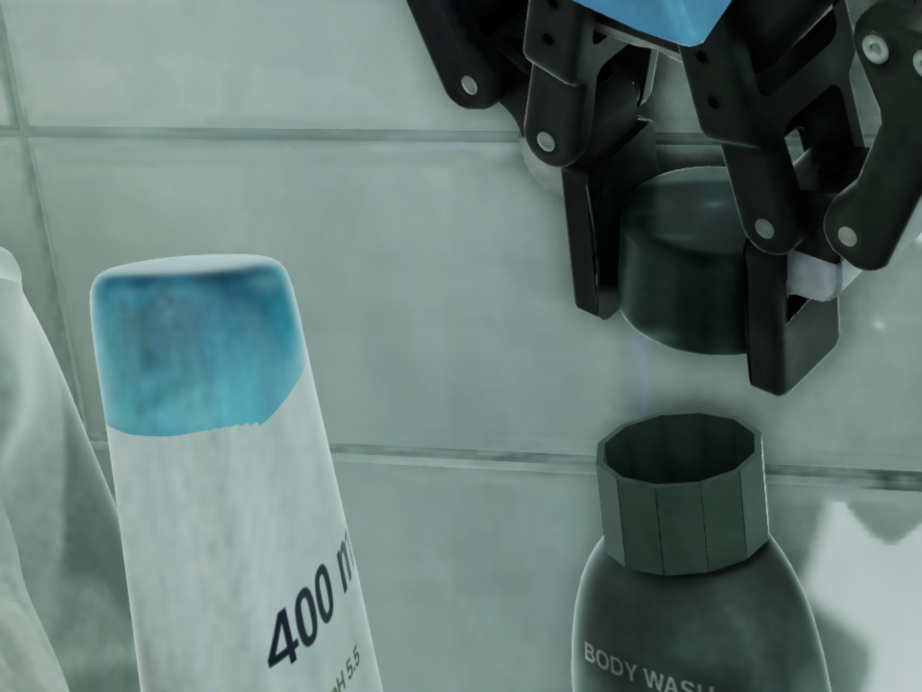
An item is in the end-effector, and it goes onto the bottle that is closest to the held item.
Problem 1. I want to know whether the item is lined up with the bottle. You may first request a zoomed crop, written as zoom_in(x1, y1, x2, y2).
zoom_in(460, 150, 910, 600)
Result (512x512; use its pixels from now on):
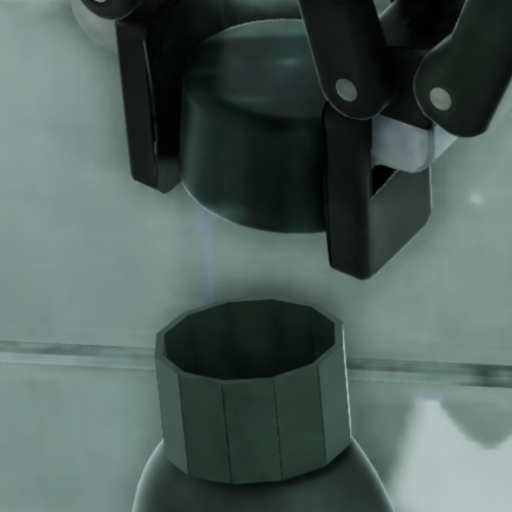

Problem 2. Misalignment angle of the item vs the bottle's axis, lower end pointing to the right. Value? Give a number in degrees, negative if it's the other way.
-6

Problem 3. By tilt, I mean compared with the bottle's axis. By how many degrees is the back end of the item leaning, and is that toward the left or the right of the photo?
6°, toward the right.

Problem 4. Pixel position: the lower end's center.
(286, 182)

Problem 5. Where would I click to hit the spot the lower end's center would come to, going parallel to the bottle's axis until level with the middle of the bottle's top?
(296, 293)

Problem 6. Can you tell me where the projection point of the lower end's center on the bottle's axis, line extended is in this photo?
(236, 225)

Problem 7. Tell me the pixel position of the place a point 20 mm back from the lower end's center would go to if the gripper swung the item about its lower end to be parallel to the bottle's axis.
(275, 75)

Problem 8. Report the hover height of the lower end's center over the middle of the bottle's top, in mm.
22 mm

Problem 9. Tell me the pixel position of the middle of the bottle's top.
(248, 338)

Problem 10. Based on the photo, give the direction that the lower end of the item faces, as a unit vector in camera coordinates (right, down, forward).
[0.01, 0.83, 0.56]

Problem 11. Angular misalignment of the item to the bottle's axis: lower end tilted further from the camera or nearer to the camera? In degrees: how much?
Further, 9 degrees

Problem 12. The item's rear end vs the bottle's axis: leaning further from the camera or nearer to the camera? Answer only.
Nearer

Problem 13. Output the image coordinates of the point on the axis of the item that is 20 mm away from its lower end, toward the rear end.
(290, 83)

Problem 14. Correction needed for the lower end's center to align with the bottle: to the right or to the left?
Left

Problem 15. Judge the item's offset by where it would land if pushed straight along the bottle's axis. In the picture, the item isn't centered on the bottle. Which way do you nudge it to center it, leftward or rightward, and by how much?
Leftward, 9 mm

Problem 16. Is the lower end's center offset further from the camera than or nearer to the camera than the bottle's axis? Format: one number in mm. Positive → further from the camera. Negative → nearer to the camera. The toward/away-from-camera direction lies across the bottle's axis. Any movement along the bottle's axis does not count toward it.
+15

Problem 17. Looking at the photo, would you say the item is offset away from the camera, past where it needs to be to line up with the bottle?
Yes
